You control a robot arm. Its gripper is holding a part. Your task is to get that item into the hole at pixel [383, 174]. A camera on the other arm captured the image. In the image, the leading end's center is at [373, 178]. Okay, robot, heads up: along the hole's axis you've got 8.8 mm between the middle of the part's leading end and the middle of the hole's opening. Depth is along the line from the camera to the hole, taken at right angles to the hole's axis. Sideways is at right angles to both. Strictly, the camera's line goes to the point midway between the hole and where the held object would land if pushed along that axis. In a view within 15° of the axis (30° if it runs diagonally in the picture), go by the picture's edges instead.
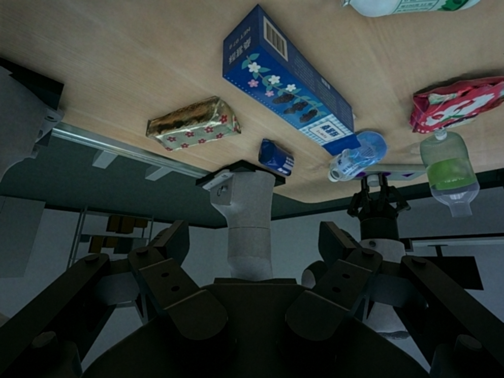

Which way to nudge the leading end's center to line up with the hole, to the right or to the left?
right
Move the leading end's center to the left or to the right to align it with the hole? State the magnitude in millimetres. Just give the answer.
right, 21.4 mm
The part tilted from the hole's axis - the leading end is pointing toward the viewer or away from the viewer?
away
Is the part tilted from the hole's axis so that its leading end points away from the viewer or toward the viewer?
away
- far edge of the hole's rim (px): [383, 176]
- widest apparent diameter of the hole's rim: 15 px
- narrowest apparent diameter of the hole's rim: 4 px
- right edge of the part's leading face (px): [380, 177]
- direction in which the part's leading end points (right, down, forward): [0.24, -0.83, 0.51]
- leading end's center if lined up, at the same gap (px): [383, 178]
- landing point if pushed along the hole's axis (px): [373, 175]
